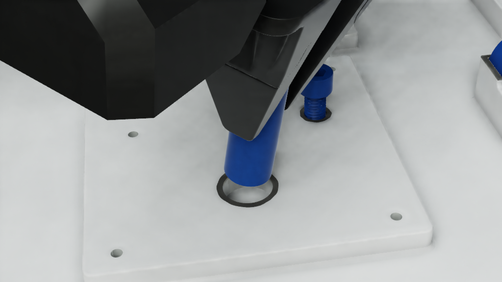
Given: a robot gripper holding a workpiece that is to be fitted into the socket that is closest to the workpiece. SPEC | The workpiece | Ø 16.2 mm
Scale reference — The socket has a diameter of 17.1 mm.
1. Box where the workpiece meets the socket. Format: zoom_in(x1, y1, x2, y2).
zoom_in(190, 130, 300, 240)
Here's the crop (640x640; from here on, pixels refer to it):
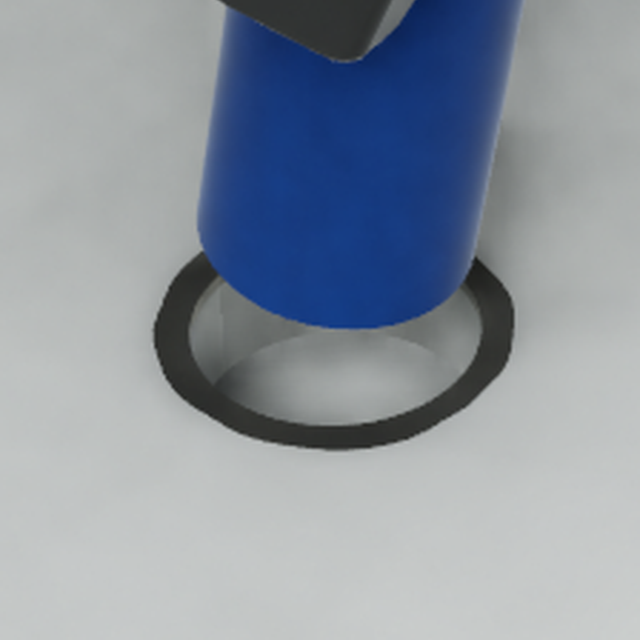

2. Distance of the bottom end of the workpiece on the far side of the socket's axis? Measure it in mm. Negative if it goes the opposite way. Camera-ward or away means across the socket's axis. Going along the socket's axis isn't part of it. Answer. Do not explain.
0.0

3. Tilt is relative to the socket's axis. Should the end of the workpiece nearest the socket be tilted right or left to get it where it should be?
right

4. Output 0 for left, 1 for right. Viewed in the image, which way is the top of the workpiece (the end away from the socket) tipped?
1

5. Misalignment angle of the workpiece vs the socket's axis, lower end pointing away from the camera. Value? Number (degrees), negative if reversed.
5.7

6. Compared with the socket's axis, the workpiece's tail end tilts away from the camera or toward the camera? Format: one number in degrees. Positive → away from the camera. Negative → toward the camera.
-5.7

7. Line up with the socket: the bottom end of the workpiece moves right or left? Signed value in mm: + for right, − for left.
-0.2
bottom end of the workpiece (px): [335, 234]
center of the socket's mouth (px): [335, 328]
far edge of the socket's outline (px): [331, 234]
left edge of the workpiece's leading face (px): [195, 225]
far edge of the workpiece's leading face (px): [333, 136]
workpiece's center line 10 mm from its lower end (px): [356, 108]
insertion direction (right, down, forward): [0.03, 0.79, 0.61]
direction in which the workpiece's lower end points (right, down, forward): [-0.12, 0.73, 0.67]

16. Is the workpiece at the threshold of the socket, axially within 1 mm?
no
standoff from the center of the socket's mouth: 7.1 mm
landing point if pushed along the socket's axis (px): [339, 328]
